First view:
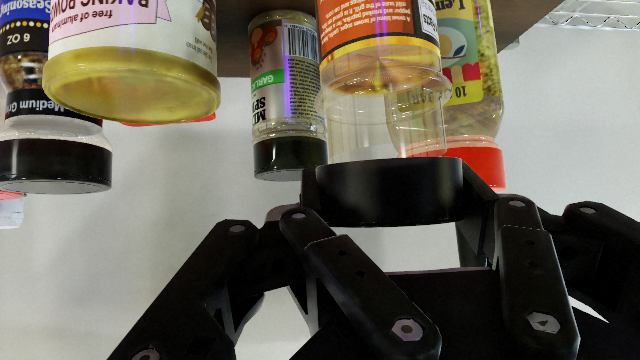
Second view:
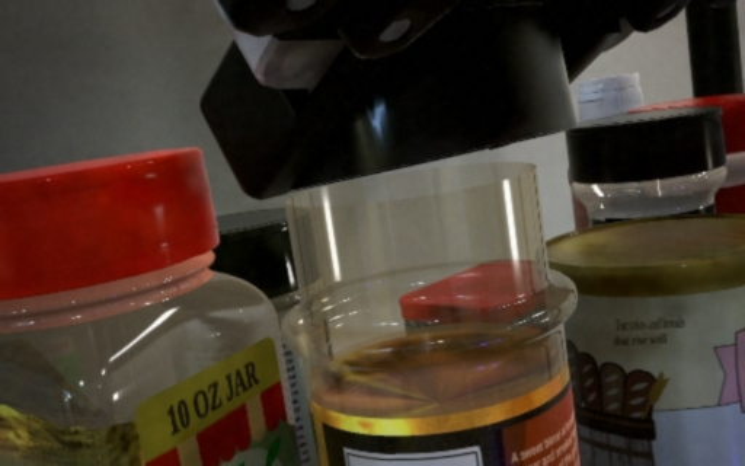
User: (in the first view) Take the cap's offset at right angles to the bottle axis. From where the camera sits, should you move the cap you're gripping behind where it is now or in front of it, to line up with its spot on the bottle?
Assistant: Behind

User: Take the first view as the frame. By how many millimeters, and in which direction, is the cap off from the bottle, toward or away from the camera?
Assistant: 3.4 mm toward the camera

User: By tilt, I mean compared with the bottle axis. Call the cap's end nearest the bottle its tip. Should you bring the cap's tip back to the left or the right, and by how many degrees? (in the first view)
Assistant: The left, 2°

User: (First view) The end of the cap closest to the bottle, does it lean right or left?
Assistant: It leans right.

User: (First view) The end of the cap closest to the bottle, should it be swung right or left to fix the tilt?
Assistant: It should be swung left.

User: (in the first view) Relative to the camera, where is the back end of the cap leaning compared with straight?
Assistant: Away from the camera

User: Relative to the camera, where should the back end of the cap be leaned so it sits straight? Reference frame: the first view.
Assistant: Toward the camera
